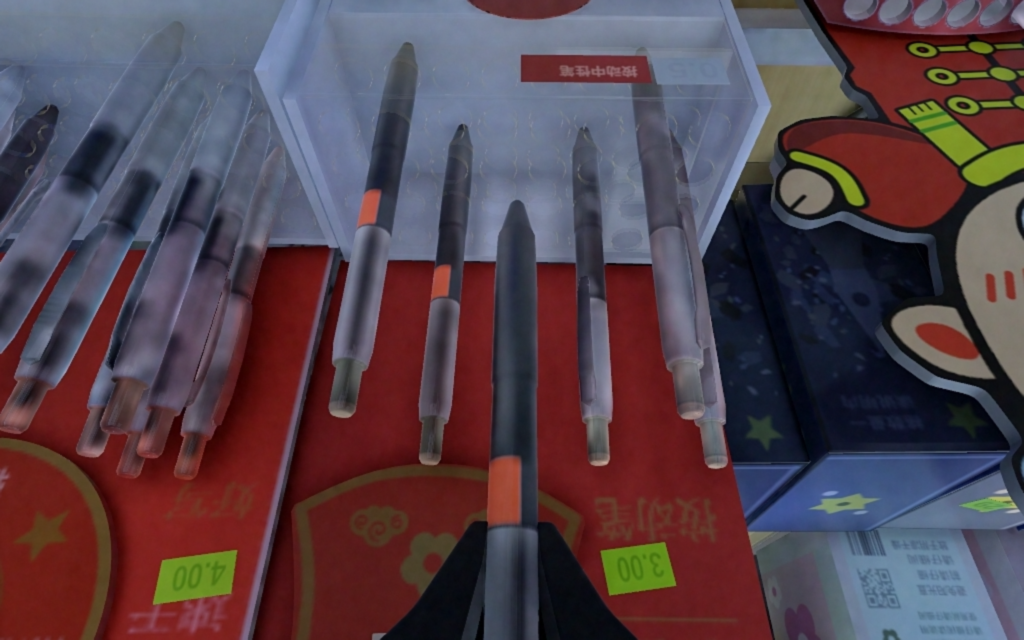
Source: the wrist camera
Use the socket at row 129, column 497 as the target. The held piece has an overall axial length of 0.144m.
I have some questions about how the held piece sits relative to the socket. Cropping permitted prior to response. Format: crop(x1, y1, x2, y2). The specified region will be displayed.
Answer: crop(410, 70, 690, 350)
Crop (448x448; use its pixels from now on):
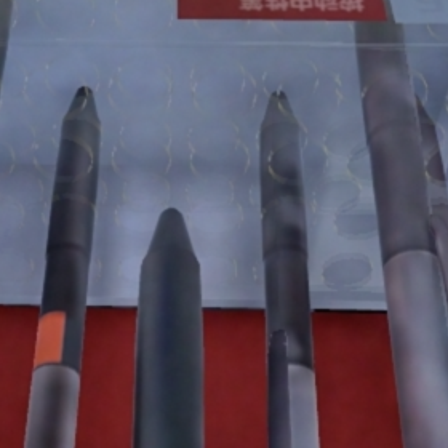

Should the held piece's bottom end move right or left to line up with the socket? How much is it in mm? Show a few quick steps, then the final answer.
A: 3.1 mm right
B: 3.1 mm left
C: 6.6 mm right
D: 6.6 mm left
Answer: Leading end at x=171, y=212, socket at x=140, y=95
Gap along the axis ≈ 36.6 mm
Pushed straight in, it lands at x=172, y=83
Its miss has a component of 32.5 px right
Scale that way ≈ 4.95 px/mm
Offset = 32.5 / 4.95 = 6.6 mm
Answer: D

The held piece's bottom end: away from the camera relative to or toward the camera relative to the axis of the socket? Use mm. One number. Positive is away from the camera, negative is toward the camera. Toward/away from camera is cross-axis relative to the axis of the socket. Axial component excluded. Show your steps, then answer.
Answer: Leading end at x=171, y=212, socket at x=140, y=95
Gap along the axis ≈ 36.6 mm
Pushed straight in, it lands at x=172, y=83
Its miss has a component of 13.5 px toward the camera
Scale that way ≈ 4.21 px/mm
Offset = 13.5 / 4.21 = 3.2 mm
Answer: -3.2

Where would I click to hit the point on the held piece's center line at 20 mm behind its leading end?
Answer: x=170, y=298

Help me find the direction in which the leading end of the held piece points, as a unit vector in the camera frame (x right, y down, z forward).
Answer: [0.02, -0.83, 0.56]

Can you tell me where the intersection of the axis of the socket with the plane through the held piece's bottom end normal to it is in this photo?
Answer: x=134, y=224
